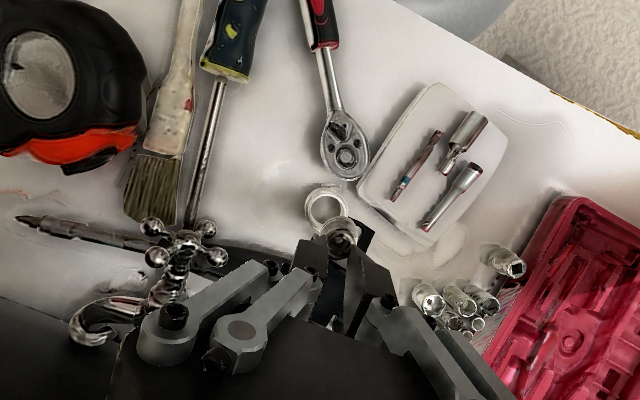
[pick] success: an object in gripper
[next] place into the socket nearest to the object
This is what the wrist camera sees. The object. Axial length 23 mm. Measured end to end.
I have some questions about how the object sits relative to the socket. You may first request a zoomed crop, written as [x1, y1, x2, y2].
[280, 160, 390, 270]
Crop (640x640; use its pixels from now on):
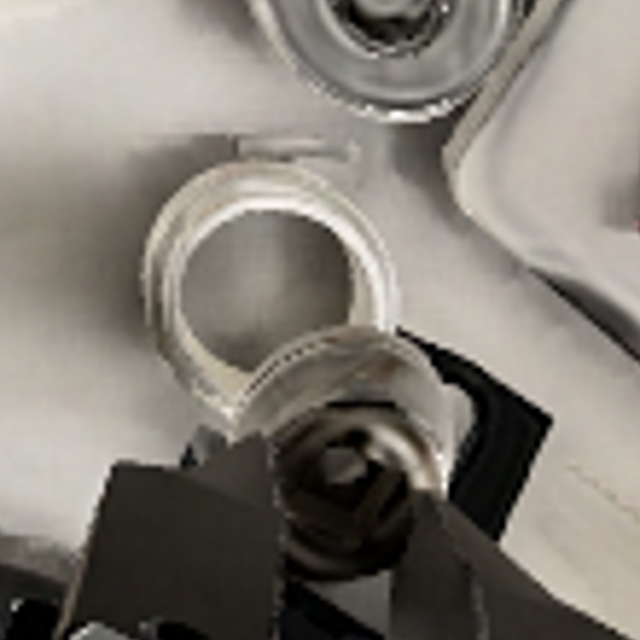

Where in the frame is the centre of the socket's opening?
(274, 308)

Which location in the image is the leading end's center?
(336, 420)

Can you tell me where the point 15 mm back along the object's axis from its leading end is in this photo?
(344, 457)

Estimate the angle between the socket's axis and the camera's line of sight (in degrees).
10

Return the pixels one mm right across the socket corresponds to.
9.5

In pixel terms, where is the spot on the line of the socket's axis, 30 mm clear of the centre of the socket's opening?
(307, 353)

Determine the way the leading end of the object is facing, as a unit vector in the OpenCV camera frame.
[0.00, -0.13, 0.99]

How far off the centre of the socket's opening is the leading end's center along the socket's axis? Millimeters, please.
Can't tell exactly from nearly end-on: roughly 12 to 35 mm. A side view would help.

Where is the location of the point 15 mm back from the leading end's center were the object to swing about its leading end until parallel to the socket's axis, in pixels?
(358, 452)

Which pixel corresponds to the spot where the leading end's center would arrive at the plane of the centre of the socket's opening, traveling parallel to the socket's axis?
(306, 377)

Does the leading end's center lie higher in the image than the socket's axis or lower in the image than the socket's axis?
lower

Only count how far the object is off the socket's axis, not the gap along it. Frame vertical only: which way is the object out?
Toward the bottom

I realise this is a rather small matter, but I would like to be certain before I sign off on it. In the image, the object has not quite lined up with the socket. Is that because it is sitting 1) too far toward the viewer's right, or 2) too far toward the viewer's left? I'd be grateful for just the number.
1
